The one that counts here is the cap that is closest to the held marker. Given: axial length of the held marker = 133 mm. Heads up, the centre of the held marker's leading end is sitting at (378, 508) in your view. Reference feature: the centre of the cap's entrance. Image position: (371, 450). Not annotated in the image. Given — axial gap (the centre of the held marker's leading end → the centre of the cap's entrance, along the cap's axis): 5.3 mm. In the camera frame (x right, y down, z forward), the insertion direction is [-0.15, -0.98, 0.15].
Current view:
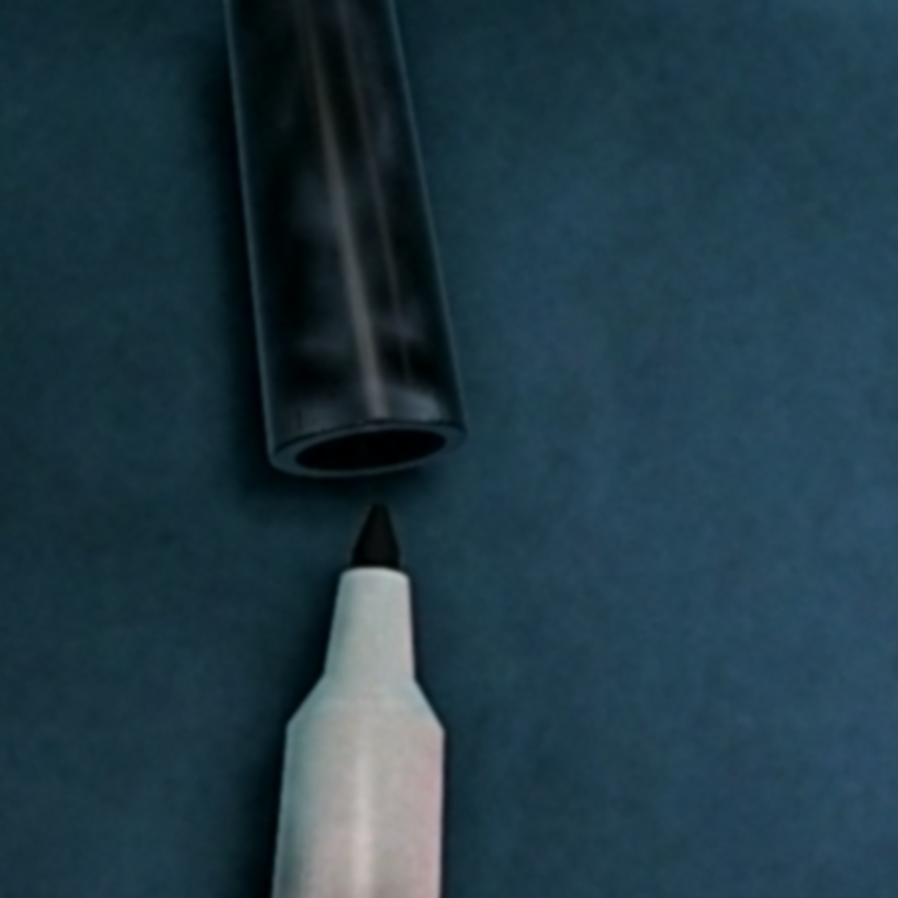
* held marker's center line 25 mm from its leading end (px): (361, 822)
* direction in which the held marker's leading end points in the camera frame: [0.01, -0.94, 0.33]
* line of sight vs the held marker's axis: 69 degrees
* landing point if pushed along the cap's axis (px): (370, 443)
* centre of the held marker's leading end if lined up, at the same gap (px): (380, 513)

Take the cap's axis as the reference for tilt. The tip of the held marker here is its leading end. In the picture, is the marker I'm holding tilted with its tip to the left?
No

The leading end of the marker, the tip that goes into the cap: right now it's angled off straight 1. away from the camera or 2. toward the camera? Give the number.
1

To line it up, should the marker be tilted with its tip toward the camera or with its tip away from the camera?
Tilt it 9° with its tip toward the camera.

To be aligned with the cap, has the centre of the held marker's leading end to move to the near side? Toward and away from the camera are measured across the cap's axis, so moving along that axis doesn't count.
no

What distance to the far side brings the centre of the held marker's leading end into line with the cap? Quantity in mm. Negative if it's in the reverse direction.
2.3
